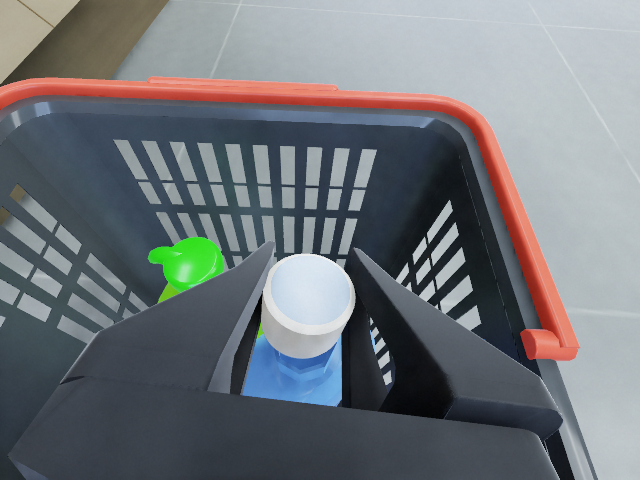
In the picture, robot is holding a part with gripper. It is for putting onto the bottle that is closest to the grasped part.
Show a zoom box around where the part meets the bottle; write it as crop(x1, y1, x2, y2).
crop(220, 230, 410, 420)
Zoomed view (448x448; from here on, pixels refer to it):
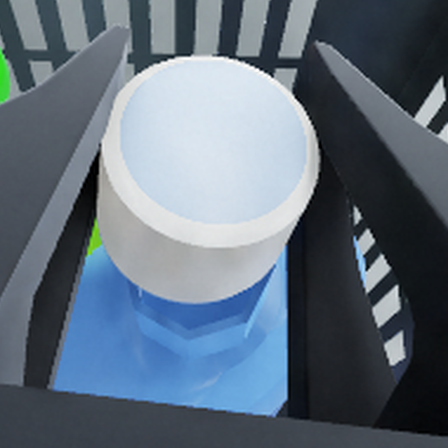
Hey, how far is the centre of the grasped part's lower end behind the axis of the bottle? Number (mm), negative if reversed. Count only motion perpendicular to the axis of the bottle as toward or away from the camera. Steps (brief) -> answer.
Bottom at (193, 209), bottle at (197, 258)
Gap along the axis ≈ 5.2 mm
Pushed straight on, it lands at (193, 220)
Its miss has a component of 37.6 px away from the viewer
Scale that way ≈ 6.29 px/mm
Offset = 37.6 / 6.29 = 6.0 mm
Answer: 6.0
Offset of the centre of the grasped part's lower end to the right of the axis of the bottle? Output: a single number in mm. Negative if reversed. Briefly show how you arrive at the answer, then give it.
Bottom at (193, 209), bottle at (197, 258)
Gap along the axis ≈ 5.2 mm
Pushed straight on, it lands at (193, 220)
Its miss has a component of 3.7 px to the left
Scale that way ≈ 6.34 px/mm
Offset = 3.7 / 6.34 = 0.6 mm
Answer: -0.6
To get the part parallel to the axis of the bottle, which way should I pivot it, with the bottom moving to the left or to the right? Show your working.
Bottom at (193, 209)
20 mm back along its center line: (213, 142)
If it were straight, that would be at (191, 160)
The difference has a component of 21.7 px to the right
At about 7.48 px/mm, that's 21.7 / 7.48 = 2.9 mm
Its upper end leans asin(2.9 / 20) = 8° that way, so its bottom points to the left
Answer: Right
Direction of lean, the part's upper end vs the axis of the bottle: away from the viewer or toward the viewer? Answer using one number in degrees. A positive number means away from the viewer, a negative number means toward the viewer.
8
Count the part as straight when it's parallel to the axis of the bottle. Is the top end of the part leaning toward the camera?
No
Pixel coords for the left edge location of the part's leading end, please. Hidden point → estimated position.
(96, 206)
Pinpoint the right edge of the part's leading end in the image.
(286, 212)
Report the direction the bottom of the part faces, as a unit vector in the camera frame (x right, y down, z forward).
[-0.18, 0.64, 0.75]
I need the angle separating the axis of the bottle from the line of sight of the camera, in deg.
15°
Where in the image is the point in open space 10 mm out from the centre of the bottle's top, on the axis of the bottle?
(197, 239)
